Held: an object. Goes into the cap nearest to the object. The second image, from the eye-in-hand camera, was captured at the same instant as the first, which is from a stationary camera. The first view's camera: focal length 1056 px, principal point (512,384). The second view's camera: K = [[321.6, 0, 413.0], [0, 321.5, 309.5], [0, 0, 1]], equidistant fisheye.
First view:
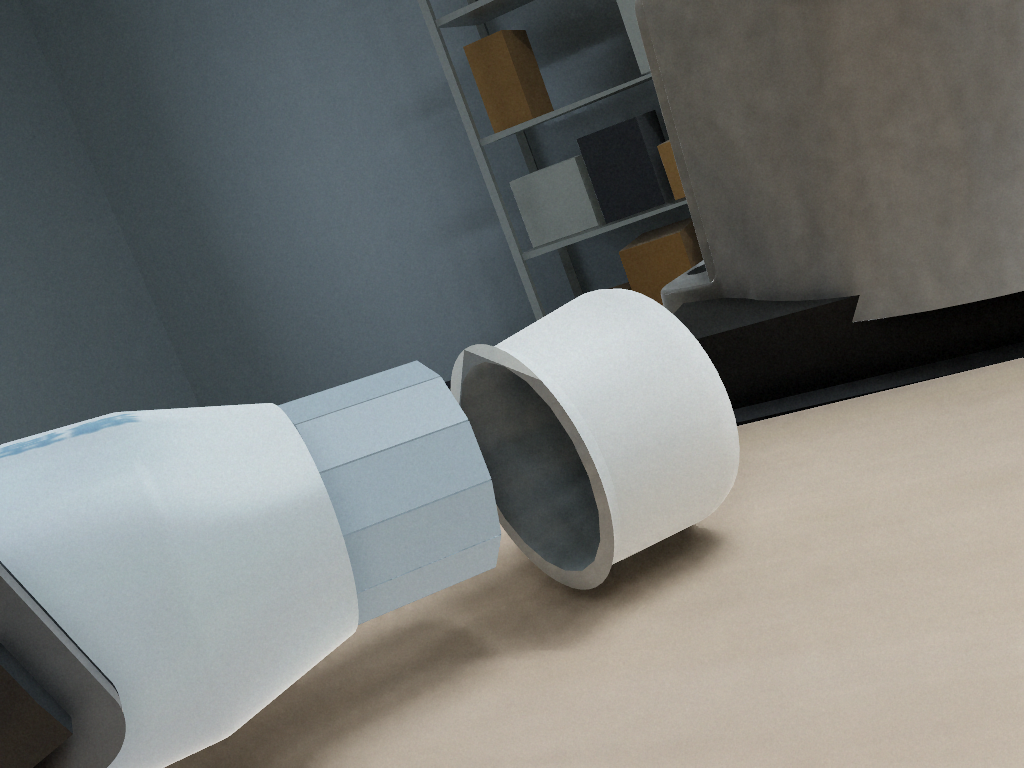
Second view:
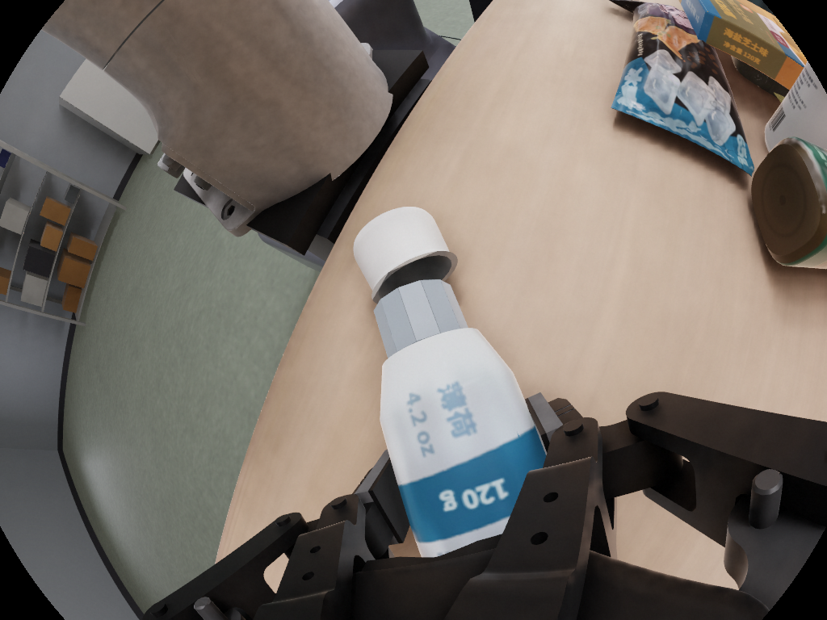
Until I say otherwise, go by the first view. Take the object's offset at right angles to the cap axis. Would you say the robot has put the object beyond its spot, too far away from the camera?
Yes
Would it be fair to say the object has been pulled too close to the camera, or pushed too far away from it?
pushed
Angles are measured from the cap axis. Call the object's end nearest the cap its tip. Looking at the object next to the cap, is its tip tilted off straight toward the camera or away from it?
Its tip is tilted off toward the camera.
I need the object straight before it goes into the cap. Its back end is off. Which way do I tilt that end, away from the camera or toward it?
Toward the camera.
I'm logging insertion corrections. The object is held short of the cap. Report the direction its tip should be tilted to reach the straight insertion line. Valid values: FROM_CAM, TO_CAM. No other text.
FROM_CAM
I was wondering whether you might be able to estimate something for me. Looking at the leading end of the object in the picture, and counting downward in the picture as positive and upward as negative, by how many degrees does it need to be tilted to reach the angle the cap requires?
-7°
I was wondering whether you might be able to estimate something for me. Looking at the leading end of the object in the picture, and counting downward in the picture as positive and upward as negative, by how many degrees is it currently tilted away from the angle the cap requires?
+7°
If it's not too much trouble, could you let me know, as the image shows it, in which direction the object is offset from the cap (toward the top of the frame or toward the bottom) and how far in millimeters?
Toward the top of the frame, 5.5 mm
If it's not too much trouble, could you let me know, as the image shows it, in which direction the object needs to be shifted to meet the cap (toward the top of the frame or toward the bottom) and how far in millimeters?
Toward the bottom of the frame, 5.5 mm
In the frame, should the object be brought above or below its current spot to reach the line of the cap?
Below
